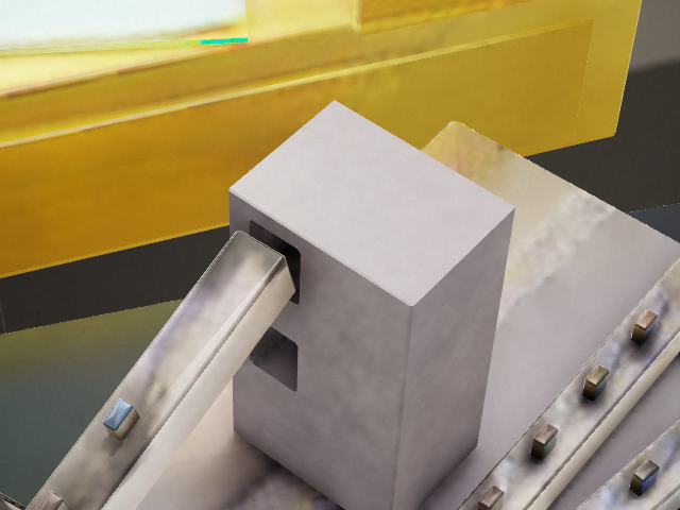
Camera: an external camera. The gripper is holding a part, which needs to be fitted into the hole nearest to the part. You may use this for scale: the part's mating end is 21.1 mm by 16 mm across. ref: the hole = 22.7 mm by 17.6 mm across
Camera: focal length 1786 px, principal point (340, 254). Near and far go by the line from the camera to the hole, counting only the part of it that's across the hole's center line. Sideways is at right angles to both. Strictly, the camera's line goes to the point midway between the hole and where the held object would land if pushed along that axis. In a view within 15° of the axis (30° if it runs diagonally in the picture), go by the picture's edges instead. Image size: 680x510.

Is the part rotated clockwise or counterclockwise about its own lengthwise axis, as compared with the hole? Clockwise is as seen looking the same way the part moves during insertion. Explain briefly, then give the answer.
Across its leading end, its midline runs from (243, 244) to (292, 273)
Matched to the hole, that would run from (243, 245) to (292, 272)
So it's rolled about 2° clockwise
Answer: clockwise
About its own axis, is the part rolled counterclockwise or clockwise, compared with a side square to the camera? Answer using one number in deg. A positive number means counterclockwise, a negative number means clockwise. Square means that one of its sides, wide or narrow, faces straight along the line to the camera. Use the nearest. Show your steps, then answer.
Across its leading end, its midline runs from (243, 244) to (292, 273)
Square to the camera, that would run from (243, 240) to (292, 277)
So it's rolled about 22° counterclockwise
Answer: 22
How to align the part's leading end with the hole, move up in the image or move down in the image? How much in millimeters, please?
1.9 mm down
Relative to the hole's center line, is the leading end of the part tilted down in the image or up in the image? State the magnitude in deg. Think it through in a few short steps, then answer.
Leading end at (268, 258)
50 mm back along its center line: (155, 410)
If it were straight, that would be at (136, 374)
The difference has a component of 39.1 px down in the image
At about 3.98 px/mm, that's 39.1 / 3.98 = 9.8 mm
Its back end leans asin(9.8 / 50) = 11° that way, so its leading end points up in the image
Answer: 11 deg up
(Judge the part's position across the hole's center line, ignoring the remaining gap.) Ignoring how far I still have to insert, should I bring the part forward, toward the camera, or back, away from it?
I should bring it back.
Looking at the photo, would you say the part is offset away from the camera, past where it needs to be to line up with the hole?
No
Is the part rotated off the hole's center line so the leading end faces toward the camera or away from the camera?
toward
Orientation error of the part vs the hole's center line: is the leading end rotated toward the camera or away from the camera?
toward
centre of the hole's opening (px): (274, 262)
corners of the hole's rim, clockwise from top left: (249, 218), (300, 251), (299, 306), (249, 273)
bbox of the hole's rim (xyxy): [249, 218, 300, 306]
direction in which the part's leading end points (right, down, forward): [0.56, -0.77, 0.30]
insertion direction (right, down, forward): [0.63, -0.57, 0.52]
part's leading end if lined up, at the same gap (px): (265, 270)
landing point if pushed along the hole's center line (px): (276, 251)
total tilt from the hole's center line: 18 deg
